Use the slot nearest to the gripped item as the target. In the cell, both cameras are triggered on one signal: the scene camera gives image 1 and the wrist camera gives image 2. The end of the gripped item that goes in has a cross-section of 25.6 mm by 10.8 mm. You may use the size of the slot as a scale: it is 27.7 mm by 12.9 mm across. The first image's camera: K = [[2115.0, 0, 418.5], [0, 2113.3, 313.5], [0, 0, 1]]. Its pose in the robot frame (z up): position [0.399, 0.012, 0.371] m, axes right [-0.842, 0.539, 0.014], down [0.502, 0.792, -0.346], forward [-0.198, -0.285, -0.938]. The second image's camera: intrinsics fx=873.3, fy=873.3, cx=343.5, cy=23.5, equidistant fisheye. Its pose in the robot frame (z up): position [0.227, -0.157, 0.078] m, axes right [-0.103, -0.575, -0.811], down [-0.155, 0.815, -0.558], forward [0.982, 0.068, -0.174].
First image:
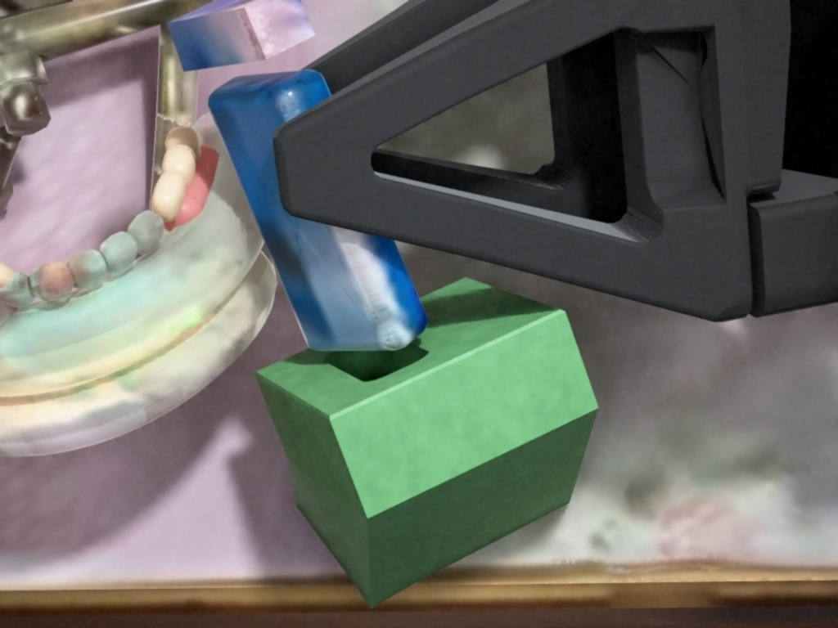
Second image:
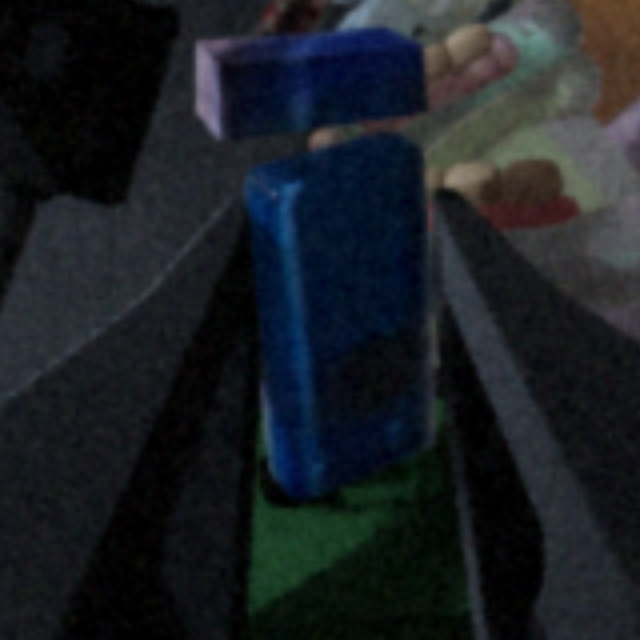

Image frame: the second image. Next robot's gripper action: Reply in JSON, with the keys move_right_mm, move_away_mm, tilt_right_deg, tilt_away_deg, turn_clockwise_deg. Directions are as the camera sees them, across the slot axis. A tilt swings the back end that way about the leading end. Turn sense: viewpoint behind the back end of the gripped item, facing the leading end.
{"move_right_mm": -0.2, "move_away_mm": 0.0, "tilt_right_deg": 1, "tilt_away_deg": -2, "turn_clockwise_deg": 24}

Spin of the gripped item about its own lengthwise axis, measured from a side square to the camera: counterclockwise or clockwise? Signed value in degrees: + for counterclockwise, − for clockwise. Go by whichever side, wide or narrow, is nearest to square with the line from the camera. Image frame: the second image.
34

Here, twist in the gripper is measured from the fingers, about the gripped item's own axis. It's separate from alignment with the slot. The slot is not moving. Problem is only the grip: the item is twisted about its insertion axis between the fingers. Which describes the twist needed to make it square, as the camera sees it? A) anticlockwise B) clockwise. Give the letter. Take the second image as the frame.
B

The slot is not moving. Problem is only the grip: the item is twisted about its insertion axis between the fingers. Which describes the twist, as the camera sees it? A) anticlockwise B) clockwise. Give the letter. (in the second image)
A
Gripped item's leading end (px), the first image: (370, 344)
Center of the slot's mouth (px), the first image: (374, 356)
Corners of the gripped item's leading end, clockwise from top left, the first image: (309, 357), (344, 334), (435, 330), (400, 354)
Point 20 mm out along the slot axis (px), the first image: (336, 252)
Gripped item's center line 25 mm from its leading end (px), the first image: (318, 216)
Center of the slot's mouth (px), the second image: (350, 473)
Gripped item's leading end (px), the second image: (352, 464)
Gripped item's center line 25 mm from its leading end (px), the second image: (357, 332)
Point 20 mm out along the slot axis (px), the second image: (356, 375)
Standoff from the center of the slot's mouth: 2.2 mm
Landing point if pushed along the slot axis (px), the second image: (351, 473)
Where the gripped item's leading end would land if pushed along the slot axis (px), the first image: (374, 355)

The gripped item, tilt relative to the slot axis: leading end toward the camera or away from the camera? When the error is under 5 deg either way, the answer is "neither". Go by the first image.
neither

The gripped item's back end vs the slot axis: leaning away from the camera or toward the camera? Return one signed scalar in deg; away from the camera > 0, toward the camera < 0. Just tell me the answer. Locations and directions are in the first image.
-1

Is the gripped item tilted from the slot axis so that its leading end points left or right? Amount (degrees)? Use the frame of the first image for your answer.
2 deg right
